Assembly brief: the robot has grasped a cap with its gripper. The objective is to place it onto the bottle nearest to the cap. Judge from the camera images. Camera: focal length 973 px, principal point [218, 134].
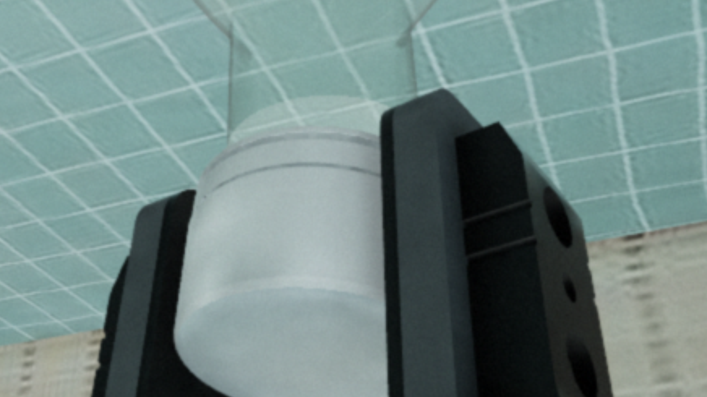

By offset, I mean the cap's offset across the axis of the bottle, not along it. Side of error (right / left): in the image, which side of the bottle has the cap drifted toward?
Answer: Left
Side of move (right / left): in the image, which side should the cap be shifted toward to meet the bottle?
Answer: Right
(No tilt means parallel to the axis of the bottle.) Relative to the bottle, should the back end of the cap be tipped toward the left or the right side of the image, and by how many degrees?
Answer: Toward the right side, 4.4 degrees
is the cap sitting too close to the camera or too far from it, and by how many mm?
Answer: too close to the camera, 6 mm
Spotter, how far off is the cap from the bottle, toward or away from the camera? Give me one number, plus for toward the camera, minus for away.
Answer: +6 mm
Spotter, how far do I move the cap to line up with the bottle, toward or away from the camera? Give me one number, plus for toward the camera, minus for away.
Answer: -6 mm
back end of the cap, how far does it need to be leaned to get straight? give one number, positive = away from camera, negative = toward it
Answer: +6.5°
